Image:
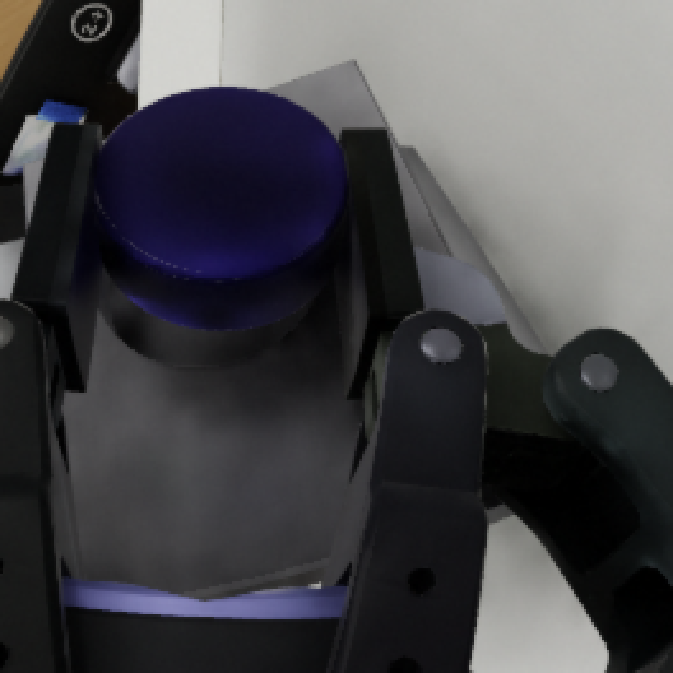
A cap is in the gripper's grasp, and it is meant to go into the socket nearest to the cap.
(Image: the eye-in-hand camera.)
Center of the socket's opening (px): [206, 258]
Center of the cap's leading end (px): [220, 229]
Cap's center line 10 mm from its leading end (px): [220, 193]
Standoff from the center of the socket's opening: 9 mm
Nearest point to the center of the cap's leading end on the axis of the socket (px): [195, 234]
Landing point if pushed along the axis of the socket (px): [229, 253]

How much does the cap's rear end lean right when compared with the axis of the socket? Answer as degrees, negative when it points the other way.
13

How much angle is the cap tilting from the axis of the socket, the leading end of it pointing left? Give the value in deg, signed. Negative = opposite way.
13
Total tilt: 13 degrees
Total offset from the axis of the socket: 4 mm
